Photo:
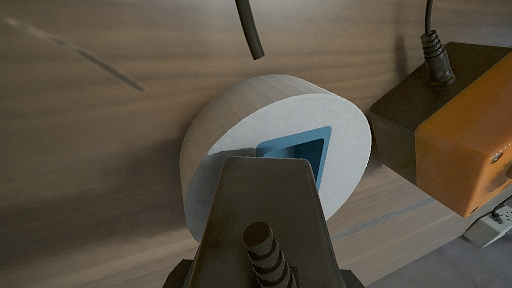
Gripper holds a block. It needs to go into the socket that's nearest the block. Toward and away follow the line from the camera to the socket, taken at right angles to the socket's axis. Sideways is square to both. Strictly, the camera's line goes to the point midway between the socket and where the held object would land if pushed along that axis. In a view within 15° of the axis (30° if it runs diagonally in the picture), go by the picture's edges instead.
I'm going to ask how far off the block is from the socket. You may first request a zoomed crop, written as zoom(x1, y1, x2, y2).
zoom(90, 28, 350, 288)
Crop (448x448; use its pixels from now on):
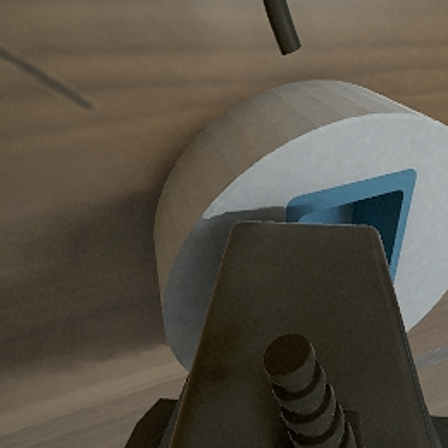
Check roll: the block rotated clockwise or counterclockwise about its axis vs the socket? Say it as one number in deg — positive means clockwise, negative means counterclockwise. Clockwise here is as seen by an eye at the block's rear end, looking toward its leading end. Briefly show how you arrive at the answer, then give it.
Across its leading end, its midline runs from [242, 307] to [359, 312]
Matched to the socket, that would run from [242, 308] to [360, 311]
So it's rolled about 2° clockwise
Answer: 2
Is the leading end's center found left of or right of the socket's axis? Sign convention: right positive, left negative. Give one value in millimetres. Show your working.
Leading end at [300, 309], socket at [346, 283]
Gap along the axis ≈ 9.2 mm
Pushed straight in, it lands at [286, 283]
Its miss has a component of 50.1 px left
Scale that way ≈ 3.59 px/mm
Offset = 50.1 / 3.59 = 14.0 mm
Answer: -14.0
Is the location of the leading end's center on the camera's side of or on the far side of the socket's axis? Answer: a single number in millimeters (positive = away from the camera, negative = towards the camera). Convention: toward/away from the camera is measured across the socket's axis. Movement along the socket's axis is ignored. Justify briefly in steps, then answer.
Leading end at [300, 309], socket at [346, 283]
Gap along the axis ≈ 9.2 mm
Pushed straight in, it lands at [286, 283]
Its miss has a component of 32.5 px towards the camera
Scale that way ≈ 2.22 px/mm
Offset = 32.5 / 2.22 = 14.6 mm
Answer: -14.6
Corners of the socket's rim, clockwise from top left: [297, 216], [405, 188], [377, 327], [299, 359]
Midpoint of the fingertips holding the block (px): [300, 438]
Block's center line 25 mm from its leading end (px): [298, 424]
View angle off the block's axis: 53 degrees
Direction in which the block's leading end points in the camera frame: [0.05, -0.57, 0.82]
